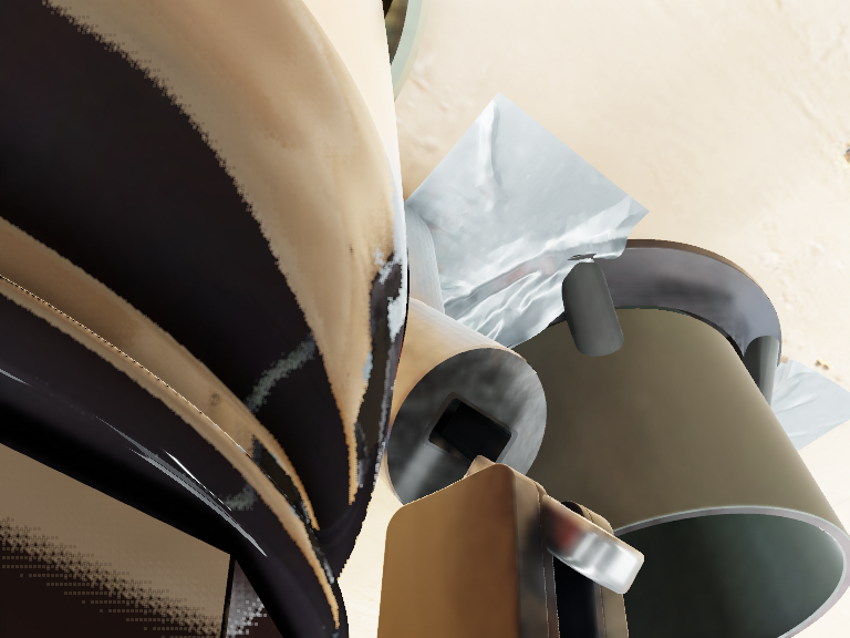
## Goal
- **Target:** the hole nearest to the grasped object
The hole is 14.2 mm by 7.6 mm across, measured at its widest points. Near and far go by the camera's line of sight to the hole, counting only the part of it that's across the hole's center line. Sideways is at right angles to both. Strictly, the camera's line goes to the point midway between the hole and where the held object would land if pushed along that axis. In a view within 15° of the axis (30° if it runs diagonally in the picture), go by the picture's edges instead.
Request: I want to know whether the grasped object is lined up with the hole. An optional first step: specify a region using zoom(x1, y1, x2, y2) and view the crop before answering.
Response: zoom(310, 238, 710, 638)
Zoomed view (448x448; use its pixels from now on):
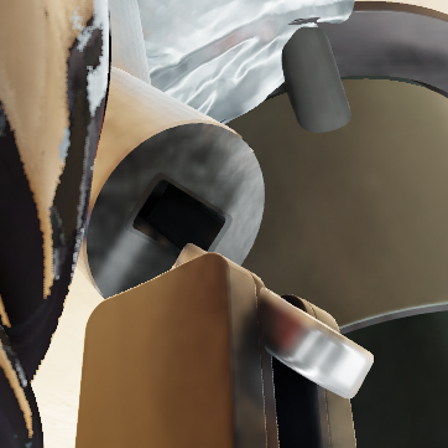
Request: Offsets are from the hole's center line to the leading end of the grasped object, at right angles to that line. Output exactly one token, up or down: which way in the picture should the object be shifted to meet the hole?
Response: up
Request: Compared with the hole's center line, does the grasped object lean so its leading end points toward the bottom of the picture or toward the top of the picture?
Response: Down
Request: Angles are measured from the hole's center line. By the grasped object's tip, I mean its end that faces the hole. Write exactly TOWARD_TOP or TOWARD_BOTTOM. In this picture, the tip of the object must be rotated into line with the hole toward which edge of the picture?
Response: TOWARD_TOP
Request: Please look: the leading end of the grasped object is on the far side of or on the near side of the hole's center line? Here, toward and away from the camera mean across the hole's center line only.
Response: Near side
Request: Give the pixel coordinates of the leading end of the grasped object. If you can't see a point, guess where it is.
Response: (197, 270)
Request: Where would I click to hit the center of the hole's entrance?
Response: (180, 222)
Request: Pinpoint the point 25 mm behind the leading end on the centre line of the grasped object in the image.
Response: (343, 367)
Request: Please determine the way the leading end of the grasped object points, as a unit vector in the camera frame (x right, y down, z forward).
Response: [-0.50, -0.19, 0.85]
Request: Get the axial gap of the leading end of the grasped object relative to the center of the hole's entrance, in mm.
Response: 10.5 mm
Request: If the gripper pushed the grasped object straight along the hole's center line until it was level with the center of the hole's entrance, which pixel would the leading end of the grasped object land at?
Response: (154, 234)
